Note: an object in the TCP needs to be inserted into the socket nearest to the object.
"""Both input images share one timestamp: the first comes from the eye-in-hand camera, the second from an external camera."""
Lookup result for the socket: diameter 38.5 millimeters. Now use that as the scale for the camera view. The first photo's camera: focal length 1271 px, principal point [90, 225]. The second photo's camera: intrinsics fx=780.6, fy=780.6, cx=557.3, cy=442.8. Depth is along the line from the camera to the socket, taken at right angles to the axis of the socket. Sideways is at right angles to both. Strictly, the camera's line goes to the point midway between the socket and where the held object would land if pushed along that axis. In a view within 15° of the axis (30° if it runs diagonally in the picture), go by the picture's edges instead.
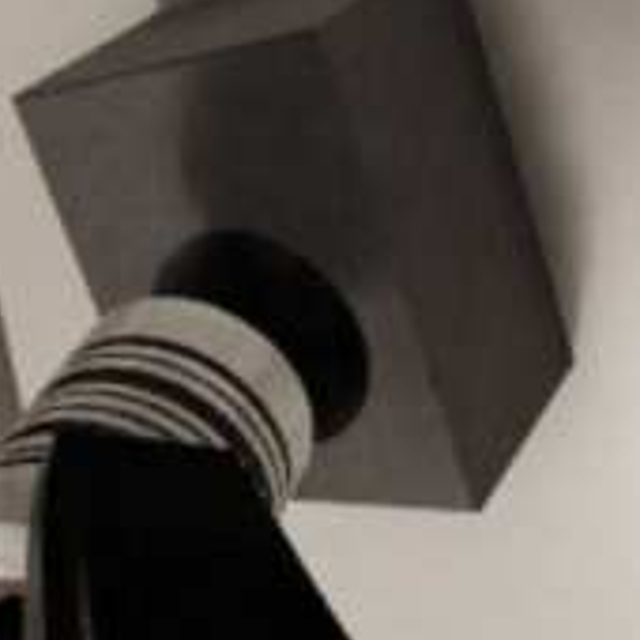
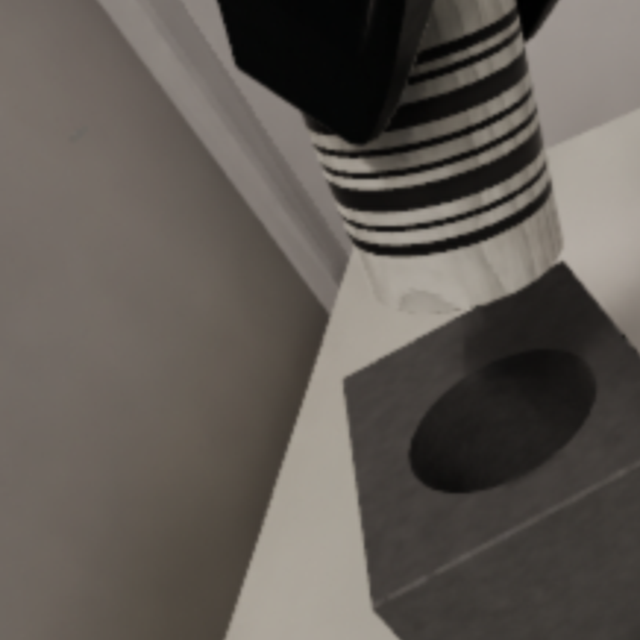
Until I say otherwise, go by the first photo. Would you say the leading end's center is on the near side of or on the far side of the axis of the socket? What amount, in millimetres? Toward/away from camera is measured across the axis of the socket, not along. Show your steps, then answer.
The first photo: leading end at [190, 405], socket at [255, 341]
The second photo: leading end at [466, 260], socket at [500, 415]
Let g be the gap along the axis, d the offset away from the first photo's camera, and s the offset to the right in the first photo
s ≈ 0.0 mm
In the first photo it looks 12.4 mm out along the axis: 0.7 g + 0.72 d = 12.4
In the second photo it looks 25.8 mm out along the axis: 0.83 g - 0.27 d - 0.48 s = 25.8
Solving: g = 27.9 mm, d = -9.9 mm
Final answer: 9.9 mm to the near side
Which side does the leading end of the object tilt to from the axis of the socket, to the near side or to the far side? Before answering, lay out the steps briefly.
If it were straight, the object would be seen about 48° from end-on
It's seen about 41° from end-on
Its back end leans 48 - 41 = 7° to the near side, so its leading end points to the far side
Final answer: far side
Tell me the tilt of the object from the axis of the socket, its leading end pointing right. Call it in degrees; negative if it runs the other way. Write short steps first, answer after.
Leading end at [190, 405]
10 mm back along its center line: [163, 449]
If it were straight, that would be at [149, 446]
The difference has a component of 11.7 px right
At about 7.84 px/mm, that's 11.7 / 7.84 = 1.5 mm
Its back end leans asin(1.5 / 10) = 9° that way, so its leading end points left
Final answer: -9
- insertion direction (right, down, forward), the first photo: [0.58, -0.43, 0.69]
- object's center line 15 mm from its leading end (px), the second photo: [441, 175]
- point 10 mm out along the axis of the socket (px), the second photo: [476, 375]
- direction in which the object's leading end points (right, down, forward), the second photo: [0.19, 0.75, 0.63]
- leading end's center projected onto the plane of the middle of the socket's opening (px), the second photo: [531, 381]
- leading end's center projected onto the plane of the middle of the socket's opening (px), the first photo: [288, 307]
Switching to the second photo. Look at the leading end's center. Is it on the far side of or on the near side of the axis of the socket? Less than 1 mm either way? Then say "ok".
far side
